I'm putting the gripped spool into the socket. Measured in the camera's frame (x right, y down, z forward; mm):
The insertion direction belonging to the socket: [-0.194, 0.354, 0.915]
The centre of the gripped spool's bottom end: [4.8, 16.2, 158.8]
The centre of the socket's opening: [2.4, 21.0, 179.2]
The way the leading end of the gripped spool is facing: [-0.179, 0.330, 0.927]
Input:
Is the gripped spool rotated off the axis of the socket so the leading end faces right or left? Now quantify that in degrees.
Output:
right, 1°

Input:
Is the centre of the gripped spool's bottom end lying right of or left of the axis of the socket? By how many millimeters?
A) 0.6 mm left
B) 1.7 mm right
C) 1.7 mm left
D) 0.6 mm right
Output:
C

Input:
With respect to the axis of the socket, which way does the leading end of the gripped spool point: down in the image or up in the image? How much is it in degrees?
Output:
up, 2°

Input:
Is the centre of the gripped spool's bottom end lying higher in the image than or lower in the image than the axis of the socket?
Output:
lower
